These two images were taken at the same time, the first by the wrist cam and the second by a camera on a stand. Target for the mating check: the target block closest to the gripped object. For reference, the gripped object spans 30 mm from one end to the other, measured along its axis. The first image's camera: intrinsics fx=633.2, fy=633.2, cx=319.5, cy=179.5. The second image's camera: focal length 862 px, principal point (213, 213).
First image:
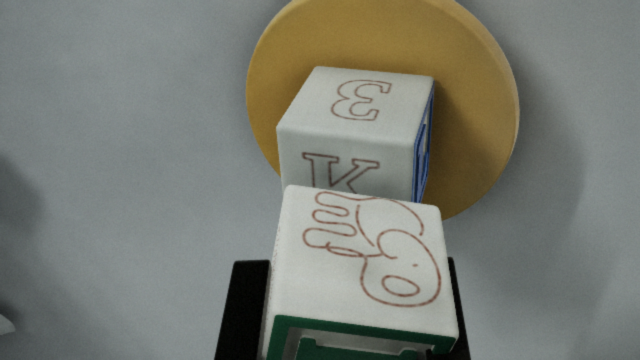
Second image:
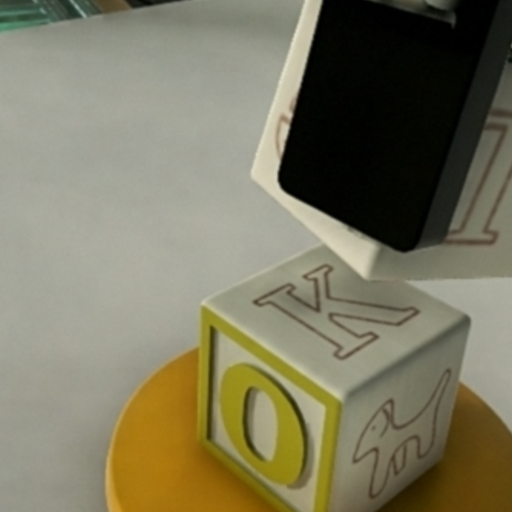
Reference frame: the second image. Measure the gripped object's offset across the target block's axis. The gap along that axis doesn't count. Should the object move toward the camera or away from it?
toward

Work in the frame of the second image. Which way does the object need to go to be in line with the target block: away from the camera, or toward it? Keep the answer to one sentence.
It needs to go toward the camera.

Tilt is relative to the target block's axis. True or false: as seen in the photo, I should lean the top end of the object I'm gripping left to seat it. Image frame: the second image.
True

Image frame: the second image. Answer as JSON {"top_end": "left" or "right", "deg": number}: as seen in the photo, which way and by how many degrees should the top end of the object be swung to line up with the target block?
{"top_end": "left", "deg": 13}

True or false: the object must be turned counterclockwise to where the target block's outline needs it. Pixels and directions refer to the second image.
True

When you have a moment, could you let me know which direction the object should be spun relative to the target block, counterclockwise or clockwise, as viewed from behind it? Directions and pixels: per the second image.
Counterclockwise

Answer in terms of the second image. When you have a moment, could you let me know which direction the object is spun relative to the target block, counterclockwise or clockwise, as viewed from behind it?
Clockwise

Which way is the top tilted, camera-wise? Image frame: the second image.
Away from the camera.

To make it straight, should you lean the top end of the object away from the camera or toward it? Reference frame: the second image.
toward

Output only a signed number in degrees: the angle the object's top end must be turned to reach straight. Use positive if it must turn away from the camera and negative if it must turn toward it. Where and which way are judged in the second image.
-8

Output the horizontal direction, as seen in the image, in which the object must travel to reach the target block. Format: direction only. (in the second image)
left

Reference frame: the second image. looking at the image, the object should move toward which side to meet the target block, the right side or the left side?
the left side

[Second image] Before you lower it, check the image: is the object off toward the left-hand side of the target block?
No
